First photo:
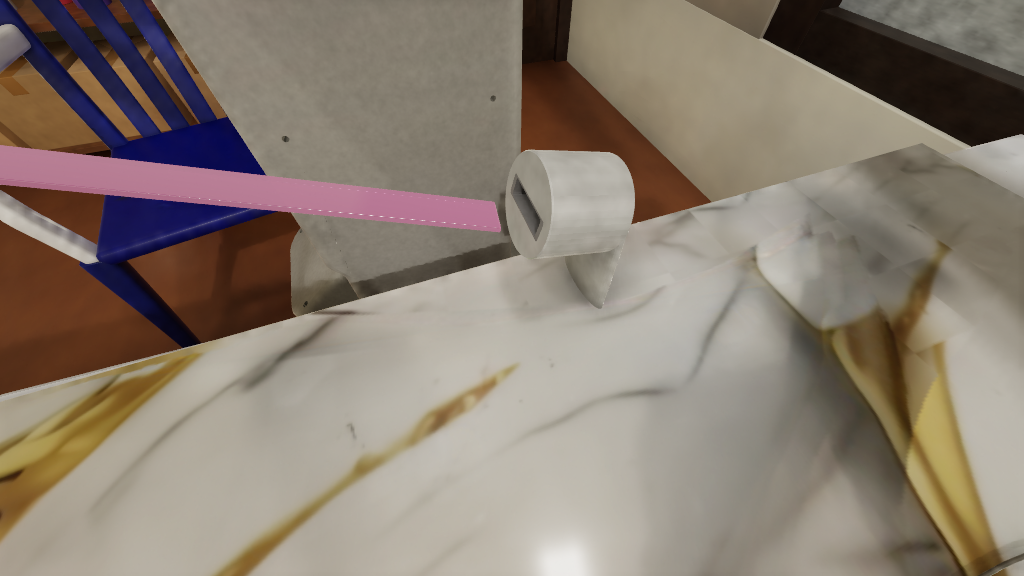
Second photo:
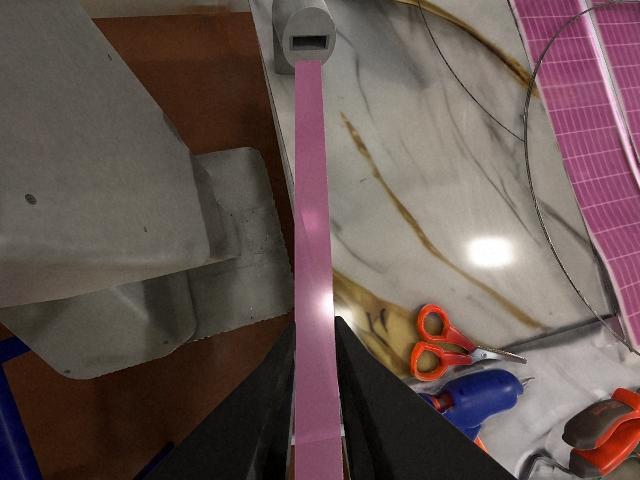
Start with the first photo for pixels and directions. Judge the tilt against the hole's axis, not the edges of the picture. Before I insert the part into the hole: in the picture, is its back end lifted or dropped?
Lifted
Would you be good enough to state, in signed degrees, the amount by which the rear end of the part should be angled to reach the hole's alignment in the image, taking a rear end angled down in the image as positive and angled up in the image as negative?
+8°
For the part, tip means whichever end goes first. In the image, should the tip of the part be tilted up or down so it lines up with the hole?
up
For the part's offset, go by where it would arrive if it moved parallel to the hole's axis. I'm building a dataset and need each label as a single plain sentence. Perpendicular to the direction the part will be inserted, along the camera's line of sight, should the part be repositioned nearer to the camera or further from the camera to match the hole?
It should be repositioned nearer to the camera.
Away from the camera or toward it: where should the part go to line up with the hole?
Toward it
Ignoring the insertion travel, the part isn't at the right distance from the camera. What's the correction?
Bring it closer to the camera.
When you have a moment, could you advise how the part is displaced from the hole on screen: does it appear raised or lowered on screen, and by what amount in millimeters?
Lowered, 3.4 mm
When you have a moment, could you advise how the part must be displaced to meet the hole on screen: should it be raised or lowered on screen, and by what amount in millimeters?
Raised, 3.4 mm
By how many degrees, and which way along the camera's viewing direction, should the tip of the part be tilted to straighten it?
11° away from the camera
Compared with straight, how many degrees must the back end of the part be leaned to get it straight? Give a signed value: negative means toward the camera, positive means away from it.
-11°
